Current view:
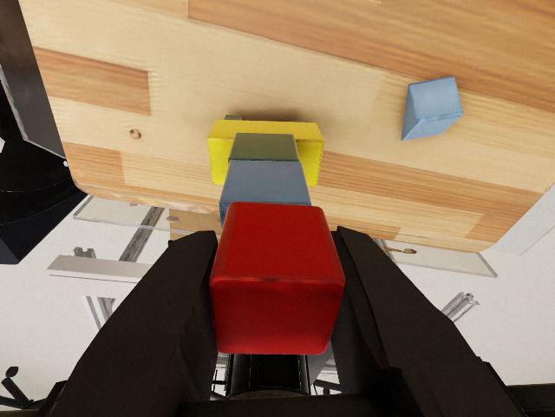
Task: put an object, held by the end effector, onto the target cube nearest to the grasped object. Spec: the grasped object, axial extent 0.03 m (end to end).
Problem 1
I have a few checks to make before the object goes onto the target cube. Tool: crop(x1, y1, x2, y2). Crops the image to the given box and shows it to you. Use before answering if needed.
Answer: crop(200, 160, 420, 380)
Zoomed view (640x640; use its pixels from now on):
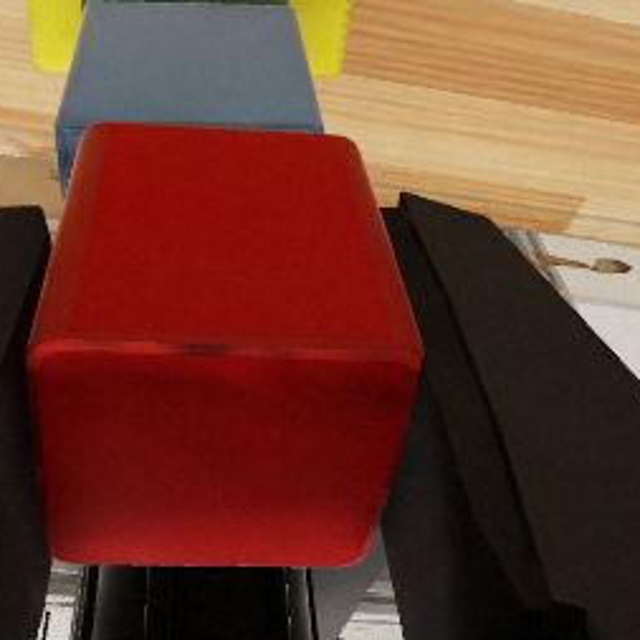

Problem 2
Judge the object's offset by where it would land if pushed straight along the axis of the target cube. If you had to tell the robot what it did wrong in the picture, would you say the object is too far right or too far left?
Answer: I'd say it's too far right.

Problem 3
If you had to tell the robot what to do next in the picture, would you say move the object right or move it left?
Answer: I'd say move it left.

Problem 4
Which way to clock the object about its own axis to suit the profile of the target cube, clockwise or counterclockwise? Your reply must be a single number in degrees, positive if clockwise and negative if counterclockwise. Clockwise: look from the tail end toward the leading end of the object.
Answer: -2.7

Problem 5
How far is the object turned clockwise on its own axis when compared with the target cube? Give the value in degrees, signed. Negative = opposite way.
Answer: 2.7

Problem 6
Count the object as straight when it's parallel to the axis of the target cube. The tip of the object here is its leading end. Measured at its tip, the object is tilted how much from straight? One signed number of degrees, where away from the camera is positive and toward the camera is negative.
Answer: +4.4°

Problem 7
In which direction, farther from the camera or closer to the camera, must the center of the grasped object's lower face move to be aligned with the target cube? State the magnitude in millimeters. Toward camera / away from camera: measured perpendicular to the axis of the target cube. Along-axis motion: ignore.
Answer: 0.7 mm farther

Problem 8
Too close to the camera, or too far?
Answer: Too close.

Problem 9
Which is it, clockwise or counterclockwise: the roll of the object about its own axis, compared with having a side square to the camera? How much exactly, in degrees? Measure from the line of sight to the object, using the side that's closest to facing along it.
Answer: 5.7 deg clockwise

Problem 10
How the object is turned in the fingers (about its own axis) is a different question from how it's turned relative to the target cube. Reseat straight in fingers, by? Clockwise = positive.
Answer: -5.6°

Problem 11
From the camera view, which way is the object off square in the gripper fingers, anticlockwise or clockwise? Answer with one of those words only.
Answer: clockwise

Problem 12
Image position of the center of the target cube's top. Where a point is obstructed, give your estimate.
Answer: (188, 228)

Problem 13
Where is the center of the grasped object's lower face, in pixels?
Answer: (213, 233)

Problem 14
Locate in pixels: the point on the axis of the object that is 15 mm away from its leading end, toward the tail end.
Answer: (215, 332)

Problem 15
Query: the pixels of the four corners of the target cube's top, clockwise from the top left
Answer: (49, 125), (329, 129), (301, 311), (72, 310)

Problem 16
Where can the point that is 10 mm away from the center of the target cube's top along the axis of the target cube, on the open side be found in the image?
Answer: (188, 294)

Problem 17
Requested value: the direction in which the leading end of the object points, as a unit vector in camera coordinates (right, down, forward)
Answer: [-0.03, -0.54, 0.84]

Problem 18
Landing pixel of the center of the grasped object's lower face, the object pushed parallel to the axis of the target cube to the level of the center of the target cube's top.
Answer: (212, 223)
